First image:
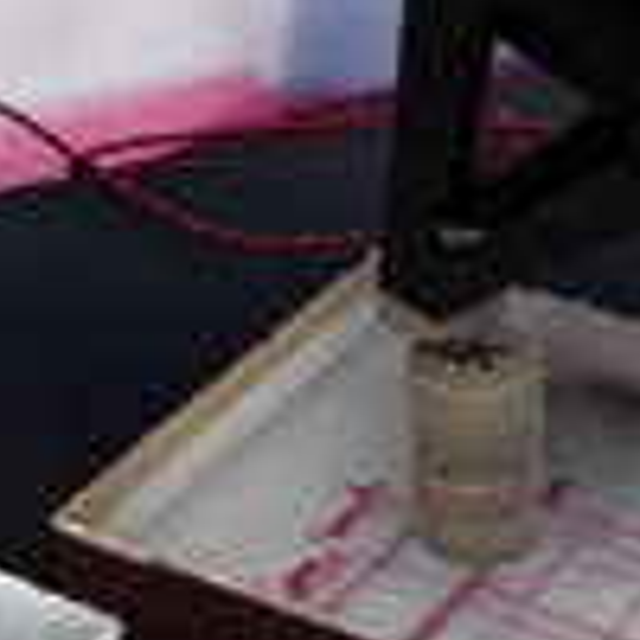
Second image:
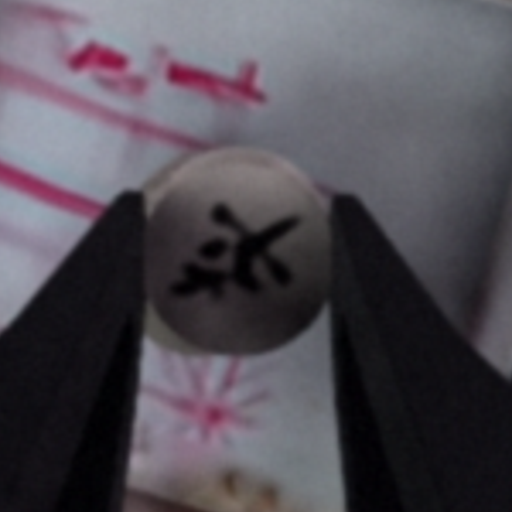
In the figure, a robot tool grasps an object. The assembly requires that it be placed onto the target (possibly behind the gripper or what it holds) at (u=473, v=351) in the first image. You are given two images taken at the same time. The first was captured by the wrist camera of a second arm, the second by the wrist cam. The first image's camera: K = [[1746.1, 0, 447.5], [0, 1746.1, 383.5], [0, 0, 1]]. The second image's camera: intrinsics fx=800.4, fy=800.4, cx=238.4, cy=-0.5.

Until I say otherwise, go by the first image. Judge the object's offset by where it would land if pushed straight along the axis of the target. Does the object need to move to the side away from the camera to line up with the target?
No
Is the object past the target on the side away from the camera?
Yes
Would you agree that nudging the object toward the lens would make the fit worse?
No
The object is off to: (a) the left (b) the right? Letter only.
a
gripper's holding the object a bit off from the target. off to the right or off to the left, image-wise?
to the left
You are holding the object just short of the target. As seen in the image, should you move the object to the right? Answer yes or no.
Yes
